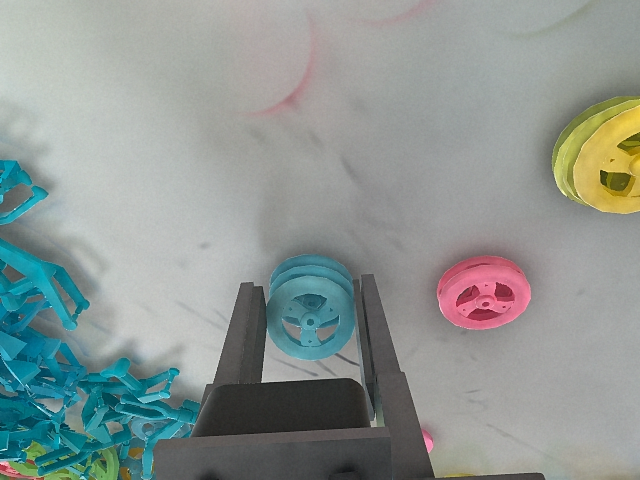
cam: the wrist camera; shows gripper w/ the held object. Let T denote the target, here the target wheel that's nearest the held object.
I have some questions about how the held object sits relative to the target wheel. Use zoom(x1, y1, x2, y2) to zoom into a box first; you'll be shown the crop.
zoom(210, 200, 380, 370)
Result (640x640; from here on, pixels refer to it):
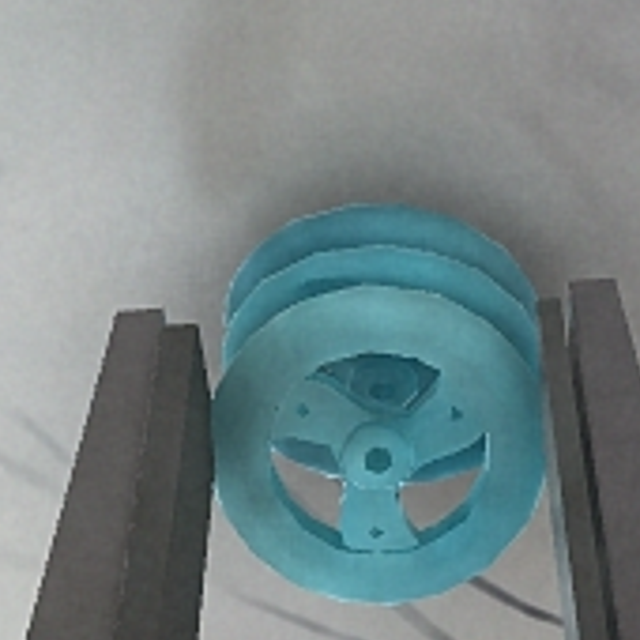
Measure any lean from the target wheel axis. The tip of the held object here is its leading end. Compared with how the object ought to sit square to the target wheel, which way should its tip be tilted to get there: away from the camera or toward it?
Toward it
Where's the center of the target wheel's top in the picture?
(382, 391)
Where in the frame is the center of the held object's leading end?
(378, 435)
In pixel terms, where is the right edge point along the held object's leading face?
(544, 446)
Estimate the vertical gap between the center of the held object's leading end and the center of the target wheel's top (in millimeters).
5.7
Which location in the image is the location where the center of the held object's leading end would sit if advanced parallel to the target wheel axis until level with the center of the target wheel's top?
(382, 387)
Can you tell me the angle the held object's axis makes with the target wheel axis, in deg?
24.2
